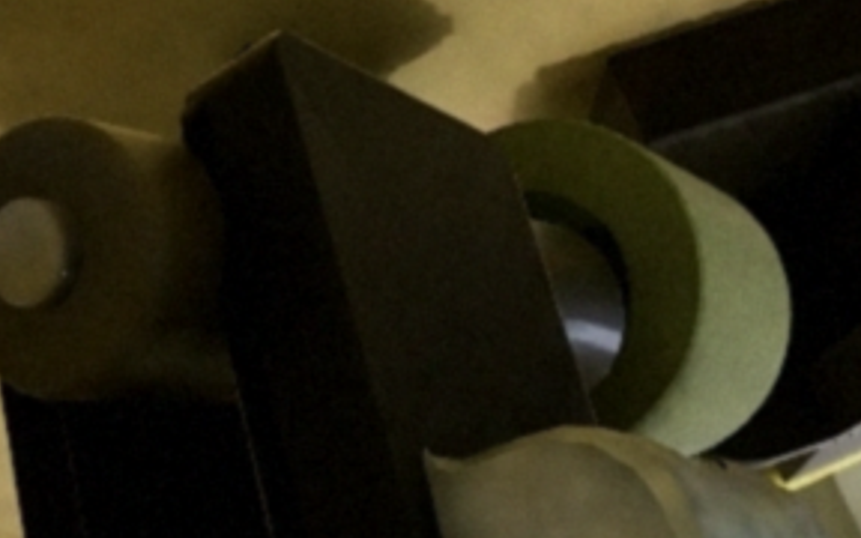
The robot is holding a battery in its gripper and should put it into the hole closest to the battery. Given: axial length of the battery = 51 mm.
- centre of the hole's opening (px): (536, 288)
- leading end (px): (548, 314)
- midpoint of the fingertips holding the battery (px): (254, 195)
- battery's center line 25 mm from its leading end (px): (362, 298)
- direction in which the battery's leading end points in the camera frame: [0.43, 0.05, 0.90]
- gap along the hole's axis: 4 mm
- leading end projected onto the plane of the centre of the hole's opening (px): (568, 318)
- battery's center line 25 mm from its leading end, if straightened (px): (391, 280)

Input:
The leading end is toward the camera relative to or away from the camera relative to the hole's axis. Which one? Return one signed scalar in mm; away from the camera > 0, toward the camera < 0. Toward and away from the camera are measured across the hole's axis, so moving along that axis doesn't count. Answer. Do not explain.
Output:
-3

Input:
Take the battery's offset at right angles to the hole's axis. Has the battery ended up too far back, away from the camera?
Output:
No

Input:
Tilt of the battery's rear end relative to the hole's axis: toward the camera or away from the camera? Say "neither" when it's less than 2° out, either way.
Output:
away

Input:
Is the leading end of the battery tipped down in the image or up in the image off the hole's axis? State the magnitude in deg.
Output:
3° up
